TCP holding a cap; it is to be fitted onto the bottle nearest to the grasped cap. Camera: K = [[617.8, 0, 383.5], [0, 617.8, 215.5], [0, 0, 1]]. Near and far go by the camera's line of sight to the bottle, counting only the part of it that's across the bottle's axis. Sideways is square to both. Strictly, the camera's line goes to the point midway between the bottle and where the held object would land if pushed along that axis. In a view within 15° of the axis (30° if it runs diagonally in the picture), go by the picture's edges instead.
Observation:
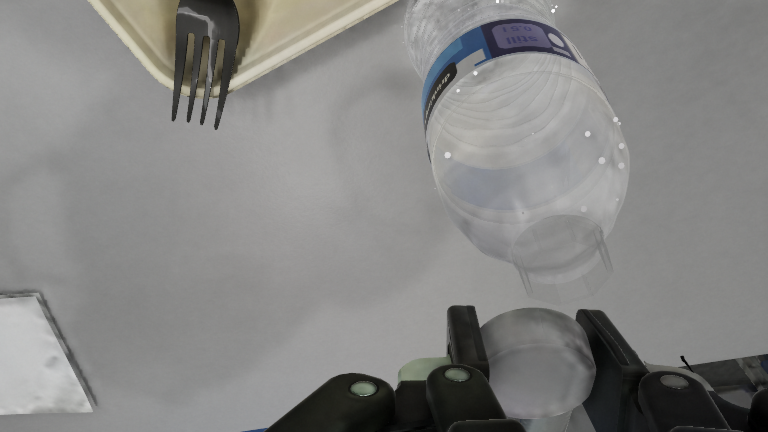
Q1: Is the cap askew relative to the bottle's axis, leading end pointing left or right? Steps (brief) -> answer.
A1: Leading end at [527, 346]
10 mm back along its center line: [533, 377]
If it were straight, that would be at [536, 378]
The difference has a component of 2.1 px left
At about 4.16 px/mm, that's 2.1 / 4.16 = 0.5 mm
Its back end leans asin(0.5 / 10) = 3° that way, so its leading end points right
Answer: right
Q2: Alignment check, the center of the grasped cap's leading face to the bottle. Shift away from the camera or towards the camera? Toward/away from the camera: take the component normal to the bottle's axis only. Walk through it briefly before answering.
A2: Leading end at [527, 346], bottle at [566, 273]
Gap along the axis ≈ 12.3 mm
Pushed straight on, it lands at [518, 310]
Its miss has a component of 24.0 px away from the camera
Scale that way ≈ 2.6 px/mm
Offset = 24.0 / 2.6 = 9.2 mm
Answer: towards
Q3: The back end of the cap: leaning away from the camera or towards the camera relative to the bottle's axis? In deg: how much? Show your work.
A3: Leading end at [527, 346]
10 mm back along its center line: [533, 377]
If it were straight, that would be at [536, 378]
The difference has a component of 0.8 px towards the camera
At about 2.53 px/mm, that's 0.8 / 2.53 = 0.3 mm
Its back end leans asin(0.3 / 10) = 2° that way, so its leading end points away from the camera
Answer: towards, 2°
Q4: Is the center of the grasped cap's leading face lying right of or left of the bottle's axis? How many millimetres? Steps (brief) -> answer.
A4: Leading end at [527, 346], bottle at [566, 273]
Gap along the axis ≈ 12.3 mm
Pushed straight on, it lands at [518, 310]
Its miss has a component of 56.8 px left
Scale that way ≈ 3.86 px/mm
Offset = 56.8 / 3.86 = 14.7 mm
Answer: left, 14.7 mm
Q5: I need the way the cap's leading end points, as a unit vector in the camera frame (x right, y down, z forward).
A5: [0.04, -0.61, 0.79]
